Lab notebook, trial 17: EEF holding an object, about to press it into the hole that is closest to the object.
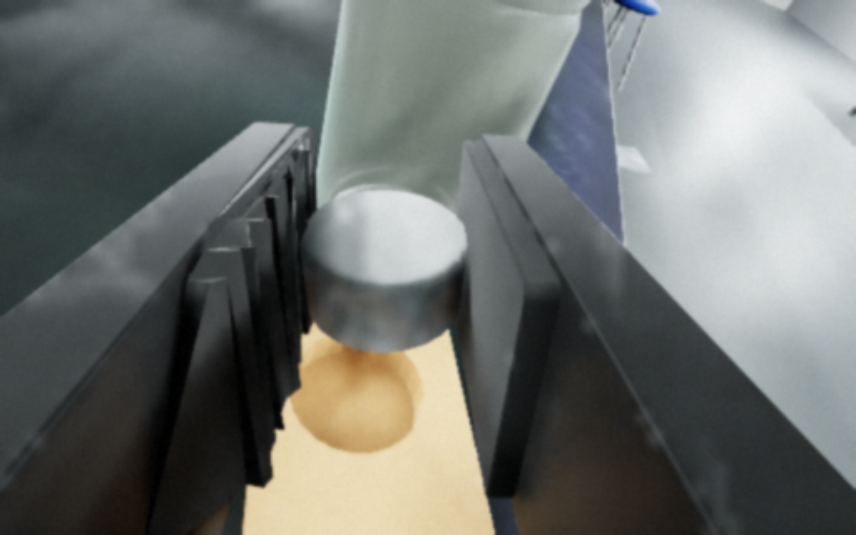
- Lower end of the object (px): x=384, y=299
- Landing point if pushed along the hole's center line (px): x=348, y=403
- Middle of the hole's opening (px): x=358, y=386
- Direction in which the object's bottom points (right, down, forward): [-0.07, 0.78, 0.62]
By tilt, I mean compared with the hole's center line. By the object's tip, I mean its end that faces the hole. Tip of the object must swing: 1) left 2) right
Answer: 1
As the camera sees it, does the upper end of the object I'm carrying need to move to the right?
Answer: Yes
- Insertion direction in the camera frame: [-0.28, 0.69, 0.67]
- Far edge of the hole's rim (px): x=376, y=335
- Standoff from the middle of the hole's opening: 34.3 mm
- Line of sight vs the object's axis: 47.9°
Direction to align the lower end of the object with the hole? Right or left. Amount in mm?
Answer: Right, 0.9 mm
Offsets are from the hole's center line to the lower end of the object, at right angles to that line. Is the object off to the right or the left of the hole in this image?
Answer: The left
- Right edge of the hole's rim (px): x=423, y=407
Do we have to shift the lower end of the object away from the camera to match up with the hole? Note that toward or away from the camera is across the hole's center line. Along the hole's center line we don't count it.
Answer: Yes
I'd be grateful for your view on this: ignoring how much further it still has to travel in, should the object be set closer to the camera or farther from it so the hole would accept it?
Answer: farther
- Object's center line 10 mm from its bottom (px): x=385, y=250
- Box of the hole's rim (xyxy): [288, 331, 424, 453]
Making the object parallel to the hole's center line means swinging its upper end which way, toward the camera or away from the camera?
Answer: Toward
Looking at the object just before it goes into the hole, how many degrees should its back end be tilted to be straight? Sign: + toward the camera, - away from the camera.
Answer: +3.7°
